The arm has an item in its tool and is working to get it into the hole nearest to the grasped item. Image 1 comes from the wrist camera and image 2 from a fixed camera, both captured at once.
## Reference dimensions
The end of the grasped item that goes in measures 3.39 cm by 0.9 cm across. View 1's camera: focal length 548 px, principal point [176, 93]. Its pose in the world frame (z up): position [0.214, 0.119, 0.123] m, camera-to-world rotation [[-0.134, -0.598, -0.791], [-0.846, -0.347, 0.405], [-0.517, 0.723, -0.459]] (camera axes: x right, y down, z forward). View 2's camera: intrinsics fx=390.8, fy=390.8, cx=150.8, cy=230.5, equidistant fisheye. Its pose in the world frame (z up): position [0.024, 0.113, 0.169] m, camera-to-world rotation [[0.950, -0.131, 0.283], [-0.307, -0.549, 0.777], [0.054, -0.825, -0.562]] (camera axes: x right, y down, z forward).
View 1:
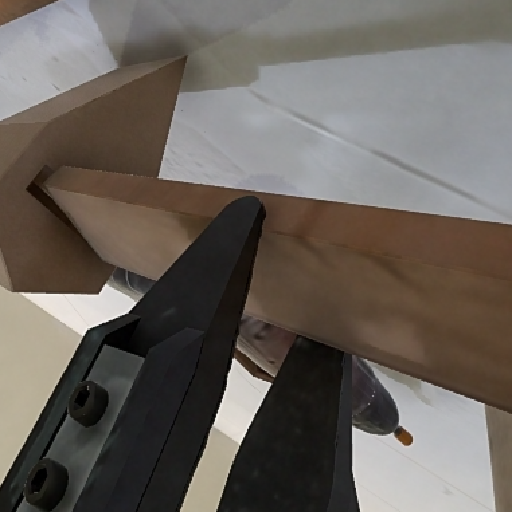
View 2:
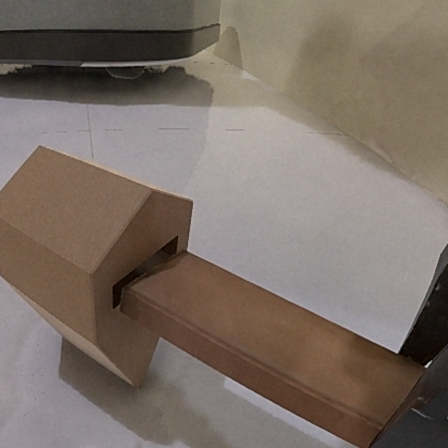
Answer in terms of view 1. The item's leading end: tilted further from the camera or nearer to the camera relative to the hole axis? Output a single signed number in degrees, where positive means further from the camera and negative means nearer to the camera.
-1

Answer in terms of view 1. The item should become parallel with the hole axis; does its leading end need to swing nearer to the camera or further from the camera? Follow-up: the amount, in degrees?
1° further

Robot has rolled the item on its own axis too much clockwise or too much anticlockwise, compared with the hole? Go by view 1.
clockwise

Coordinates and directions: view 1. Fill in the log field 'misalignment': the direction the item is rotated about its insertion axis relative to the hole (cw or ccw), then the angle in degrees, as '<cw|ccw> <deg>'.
cw 9

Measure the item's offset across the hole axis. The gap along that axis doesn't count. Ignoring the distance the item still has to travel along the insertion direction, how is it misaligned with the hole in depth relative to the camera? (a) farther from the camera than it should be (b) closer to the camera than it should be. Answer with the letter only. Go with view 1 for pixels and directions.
a

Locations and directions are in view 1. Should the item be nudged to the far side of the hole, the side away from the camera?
No

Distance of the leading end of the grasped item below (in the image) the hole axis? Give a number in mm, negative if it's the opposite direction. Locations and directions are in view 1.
0.5

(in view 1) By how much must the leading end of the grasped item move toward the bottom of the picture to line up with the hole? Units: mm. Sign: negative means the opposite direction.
-0.5

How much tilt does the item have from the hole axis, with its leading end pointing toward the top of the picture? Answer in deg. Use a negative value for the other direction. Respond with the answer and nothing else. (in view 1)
1

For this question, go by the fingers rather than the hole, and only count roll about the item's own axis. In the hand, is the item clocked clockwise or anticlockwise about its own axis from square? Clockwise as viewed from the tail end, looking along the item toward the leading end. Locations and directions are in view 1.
clockwise
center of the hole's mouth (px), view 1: [73, 210]
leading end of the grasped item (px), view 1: [81, 213]
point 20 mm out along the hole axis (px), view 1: [105, 217]
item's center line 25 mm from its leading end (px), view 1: [125, 224]
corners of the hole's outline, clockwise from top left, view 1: [45, 163], [117, 229], [100, 254], [25, 189]
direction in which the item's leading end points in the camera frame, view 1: [-0.63, 0.04, 0.78]
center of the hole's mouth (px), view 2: [147, 269]
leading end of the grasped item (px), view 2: [151, 276]
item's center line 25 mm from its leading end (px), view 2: [218, 312]
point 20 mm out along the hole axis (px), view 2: [200, 296]
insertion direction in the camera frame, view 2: [-0.80, -0.37, 0.47]
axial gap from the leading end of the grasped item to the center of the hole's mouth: 2.8 mm
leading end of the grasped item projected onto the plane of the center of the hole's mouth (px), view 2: [144, 272]
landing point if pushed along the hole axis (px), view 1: [77, 212]

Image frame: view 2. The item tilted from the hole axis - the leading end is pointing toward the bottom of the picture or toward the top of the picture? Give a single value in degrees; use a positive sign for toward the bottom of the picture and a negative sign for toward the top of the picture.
-1

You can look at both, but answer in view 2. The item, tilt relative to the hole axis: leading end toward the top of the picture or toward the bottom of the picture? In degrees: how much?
1° up
